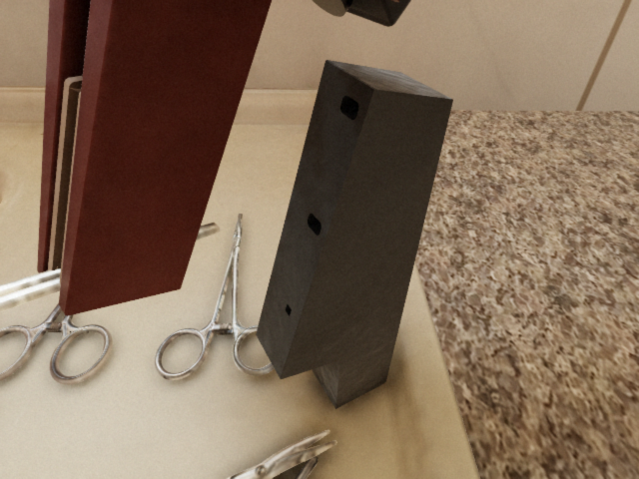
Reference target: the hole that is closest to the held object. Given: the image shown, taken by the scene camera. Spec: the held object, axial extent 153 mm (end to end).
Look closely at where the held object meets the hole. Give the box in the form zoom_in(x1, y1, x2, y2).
zoom_in(190, 110, 390, 310)
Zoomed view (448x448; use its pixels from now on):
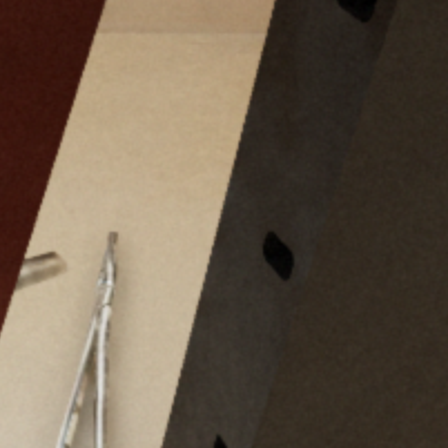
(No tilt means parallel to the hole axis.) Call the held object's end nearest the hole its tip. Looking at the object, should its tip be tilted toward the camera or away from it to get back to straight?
toward
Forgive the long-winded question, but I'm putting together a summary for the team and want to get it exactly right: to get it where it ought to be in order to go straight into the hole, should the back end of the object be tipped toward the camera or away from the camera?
Away
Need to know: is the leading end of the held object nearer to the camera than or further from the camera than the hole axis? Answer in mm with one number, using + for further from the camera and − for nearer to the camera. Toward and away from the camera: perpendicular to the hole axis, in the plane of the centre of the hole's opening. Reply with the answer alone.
-1.4
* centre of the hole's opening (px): [278, 255]
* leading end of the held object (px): [62, 261]
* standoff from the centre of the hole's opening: 28.8 mm
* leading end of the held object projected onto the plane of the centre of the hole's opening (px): [282, 241]
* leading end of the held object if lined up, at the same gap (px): [59, 276]
